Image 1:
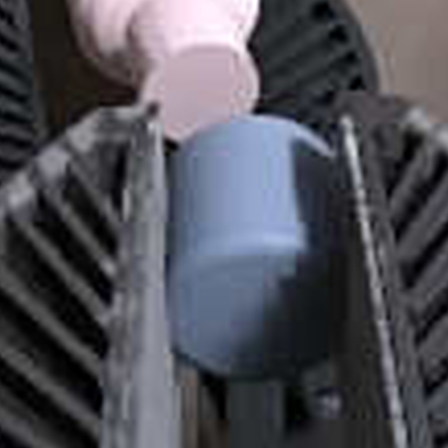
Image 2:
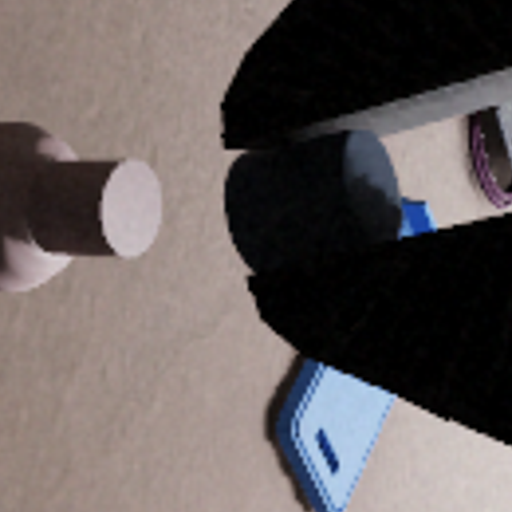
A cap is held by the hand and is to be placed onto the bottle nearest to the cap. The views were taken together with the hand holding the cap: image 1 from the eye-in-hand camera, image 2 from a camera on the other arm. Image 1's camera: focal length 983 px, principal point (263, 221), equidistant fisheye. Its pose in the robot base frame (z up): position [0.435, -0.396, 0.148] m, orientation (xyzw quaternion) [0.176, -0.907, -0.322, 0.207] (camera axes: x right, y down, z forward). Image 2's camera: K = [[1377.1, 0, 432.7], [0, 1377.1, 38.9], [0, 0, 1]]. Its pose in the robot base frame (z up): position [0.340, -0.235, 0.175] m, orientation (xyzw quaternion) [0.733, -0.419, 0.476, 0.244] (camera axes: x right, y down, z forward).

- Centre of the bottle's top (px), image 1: (201, 94)
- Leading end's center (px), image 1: (251, 185)
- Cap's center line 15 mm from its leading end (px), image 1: (258, 319)
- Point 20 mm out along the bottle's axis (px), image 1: (254, 234)
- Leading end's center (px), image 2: (258, 215)
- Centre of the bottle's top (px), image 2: (132, 208)
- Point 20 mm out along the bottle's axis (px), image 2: (278, 210)
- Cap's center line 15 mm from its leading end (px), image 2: (373, 186)
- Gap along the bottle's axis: 16 mm
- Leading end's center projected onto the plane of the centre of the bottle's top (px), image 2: (142, 214)
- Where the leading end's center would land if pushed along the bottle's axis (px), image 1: (208, 77)
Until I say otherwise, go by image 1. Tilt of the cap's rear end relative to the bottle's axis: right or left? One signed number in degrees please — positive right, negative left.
-12
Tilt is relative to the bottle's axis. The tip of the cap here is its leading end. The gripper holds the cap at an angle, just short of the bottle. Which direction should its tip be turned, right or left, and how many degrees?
Left, 12 degrees
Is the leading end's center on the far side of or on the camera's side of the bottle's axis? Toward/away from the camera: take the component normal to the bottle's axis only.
Camera's side
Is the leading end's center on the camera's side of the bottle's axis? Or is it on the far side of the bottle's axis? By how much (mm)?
Camera's side, 2 mm
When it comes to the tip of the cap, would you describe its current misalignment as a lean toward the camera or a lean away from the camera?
Away
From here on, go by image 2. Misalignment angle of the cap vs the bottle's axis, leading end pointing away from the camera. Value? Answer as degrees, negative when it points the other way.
-1
